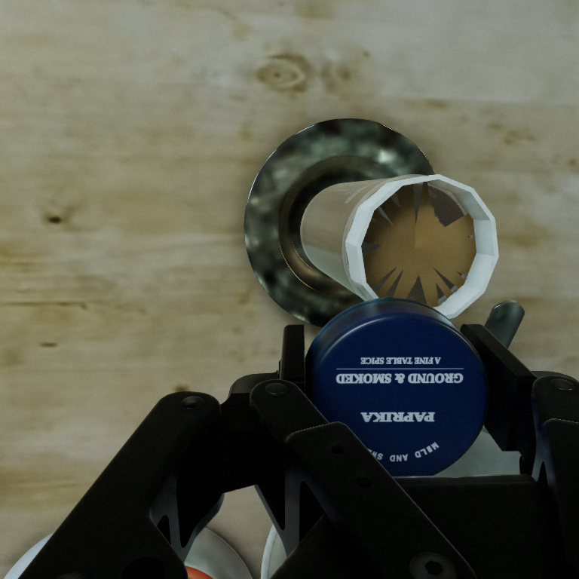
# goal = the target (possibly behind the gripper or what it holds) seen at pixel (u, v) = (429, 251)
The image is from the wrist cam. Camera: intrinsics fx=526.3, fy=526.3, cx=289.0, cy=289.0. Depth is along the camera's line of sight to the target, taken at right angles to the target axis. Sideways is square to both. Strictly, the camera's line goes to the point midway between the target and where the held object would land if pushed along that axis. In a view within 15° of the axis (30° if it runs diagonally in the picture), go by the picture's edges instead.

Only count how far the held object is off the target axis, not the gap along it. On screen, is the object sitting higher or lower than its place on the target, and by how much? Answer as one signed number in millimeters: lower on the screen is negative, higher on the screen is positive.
-40.2 mm
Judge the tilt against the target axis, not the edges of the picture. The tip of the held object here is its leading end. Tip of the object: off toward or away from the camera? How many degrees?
Away, 6°
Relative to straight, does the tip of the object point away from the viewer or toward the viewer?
away
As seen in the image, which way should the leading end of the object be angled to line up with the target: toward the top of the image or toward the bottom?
bottom
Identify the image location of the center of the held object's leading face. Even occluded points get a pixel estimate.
(387, 380)
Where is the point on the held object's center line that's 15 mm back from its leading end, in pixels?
(397, 401)
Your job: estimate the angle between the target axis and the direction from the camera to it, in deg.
24 degrees
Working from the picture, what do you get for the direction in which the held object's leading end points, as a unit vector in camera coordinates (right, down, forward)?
[-0.01, -0.22, 0.97]
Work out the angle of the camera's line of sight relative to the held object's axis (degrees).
25 degrees
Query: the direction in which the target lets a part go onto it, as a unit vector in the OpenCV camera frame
[-0.16, -0.16, 0.97]
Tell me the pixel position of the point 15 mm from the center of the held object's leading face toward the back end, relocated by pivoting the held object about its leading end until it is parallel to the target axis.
(405, 398)
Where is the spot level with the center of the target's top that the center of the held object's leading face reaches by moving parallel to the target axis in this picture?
(381, 375)
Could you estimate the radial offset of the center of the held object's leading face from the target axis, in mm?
40.8 mm
